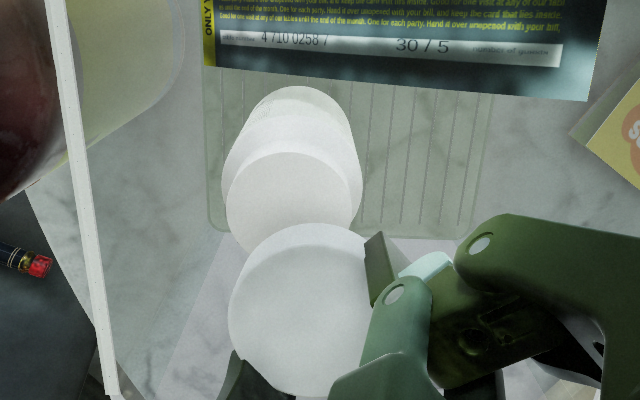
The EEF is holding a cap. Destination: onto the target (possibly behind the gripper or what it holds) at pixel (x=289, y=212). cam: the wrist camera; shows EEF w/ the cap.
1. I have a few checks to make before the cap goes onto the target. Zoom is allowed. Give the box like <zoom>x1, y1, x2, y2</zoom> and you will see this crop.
<zoom>120, 20, 500, 400</zoom>
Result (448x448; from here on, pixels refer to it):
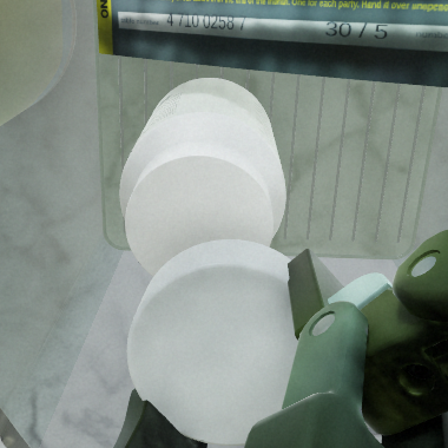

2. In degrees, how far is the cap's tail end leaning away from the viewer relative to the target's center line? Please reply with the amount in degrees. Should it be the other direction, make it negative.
-6

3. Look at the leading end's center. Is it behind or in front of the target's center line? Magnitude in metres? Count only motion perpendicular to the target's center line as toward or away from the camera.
Behind, 0.0175 m

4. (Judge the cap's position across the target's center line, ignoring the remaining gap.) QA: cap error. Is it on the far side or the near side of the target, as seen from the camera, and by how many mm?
Far side, 17.5 mm

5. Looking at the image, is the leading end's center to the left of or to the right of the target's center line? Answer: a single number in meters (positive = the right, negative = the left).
0.0097

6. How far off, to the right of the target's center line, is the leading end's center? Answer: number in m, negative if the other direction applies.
0.0097

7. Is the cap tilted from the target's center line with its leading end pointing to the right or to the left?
Right
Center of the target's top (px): x=199, y=227
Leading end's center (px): x=231, y=327
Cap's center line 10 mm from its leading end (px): x=229, y=347
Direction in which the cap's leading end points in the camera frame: [0.03, -0.27, 0.96]
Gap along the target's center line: 0.0215 m
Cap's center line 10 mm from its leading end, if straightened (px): x=231, y=351
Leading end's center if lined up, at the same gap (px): x=195, y=263
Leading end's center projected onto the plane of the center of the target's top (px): x=231, y=285
